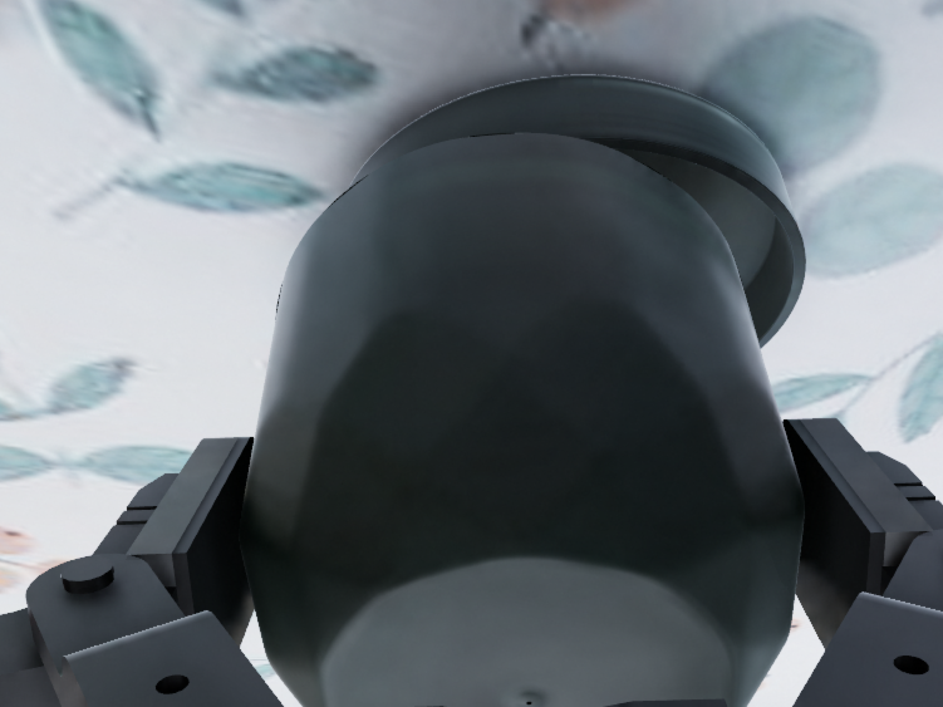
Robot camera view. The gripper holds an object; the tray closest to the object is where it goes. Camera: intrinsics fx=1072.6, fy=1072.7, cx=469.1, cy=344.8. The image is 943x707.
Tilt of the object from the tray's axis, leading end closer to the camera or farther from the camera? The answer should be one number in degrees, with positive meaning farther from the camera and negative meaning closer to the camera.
21
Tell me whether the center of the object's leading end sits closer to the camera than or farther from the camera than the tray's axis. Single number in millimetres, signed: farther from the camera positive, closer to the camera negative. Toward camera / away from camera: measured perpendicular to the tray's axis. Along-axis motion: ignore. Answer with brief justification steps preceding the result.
Leading end at [510, 350], tray at [565, 305]
Gap along the axis ≈ 14.9 mm
Pushed straight in, it lands at [506, 277]
Its miss has a component of 32.7 px closer to the camera
Scale that way ≈ 3.38 px/mm
Offset = 32.7 / 3.38 = 9.7 mm
So: -9.7
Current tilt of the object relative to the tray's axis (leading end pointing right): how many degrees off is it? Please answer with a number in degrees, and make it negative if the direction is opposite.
-1
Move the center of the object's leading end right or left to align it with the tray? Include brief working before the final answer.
Leading end at [510, 350], tray at [565, 305]
Gap along the axis ≈ 14.9 mm
Pushed straight in, it lands at [506, 277]
Its miss has a component of 56.6 px left
Scale that way ≈ 5.72 px/mm
Offset = 56.6 / 5.72 = 9.9 mm
So: Right
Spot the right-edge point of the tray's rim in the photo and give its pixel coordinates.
[792, 287]
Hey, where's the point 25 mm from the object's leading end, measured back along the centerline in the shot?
[516, 450]
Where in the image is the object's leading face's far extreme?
[527, 519]
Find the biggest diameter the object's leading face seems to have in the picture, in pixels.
473
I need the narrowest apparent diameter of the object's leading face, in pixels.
384
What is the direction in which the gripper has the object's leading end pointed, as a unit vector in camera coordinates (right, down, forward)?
[0.00, -0.58, 0.82]
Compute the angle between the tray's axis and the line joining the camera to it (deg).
55
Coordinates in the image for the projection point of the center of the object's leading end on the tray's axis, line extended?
[571, 376]
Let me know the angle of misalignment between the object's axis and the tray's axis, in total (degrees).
21
